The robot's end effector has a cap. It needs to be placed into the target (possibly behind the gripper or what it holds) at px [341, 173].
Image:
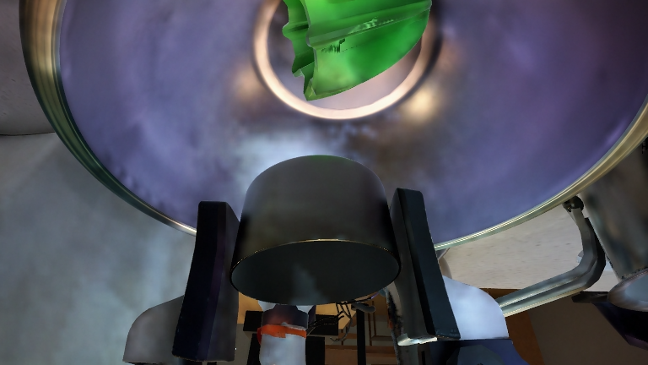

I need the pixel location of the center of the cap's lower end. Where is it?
[315, 197]
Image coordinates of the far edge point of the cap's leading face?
[317, 231]
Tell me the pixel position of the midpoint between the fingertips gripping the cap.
[313, 201]
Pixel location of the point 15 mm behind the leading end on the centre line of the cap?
[317, 241]
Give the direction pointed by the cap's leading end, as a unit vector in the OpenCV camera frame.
[-0.06, -0.78, 0.62]
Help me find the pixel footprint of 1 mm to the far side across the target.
1.5
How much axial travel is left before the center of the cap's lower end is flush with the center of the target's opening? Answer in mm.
22 mm
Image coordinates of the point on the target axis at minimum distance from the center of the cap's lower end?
[342, 223]
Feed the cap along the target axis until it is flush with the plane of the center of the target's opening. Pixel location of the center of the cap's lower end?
[317, 143]
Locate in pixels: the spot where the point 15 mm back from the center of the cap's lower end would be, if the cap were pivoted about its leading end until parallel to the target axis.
[313, 243]
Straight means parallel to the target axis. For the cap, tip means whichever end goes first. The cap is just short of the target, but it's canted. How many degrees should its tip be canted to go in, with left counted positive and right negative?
-4.5°
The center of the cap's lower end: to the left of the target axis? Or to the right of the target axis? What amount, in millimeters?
left, 9 mm
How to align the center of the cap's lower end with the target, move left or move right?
right
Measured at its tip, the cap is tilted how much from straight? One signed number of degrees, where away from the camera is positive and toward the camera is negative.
+4.4°
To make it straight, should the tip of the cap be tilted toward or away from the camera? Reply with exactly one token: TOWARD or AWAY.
TOWARD
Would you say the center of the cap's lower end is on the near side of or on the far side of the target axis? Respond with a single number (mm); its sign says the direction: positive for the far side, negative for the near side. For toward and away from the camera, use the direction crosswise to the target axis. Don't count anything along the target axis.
-18
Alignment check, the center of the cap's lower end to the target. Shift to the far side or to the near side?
far side
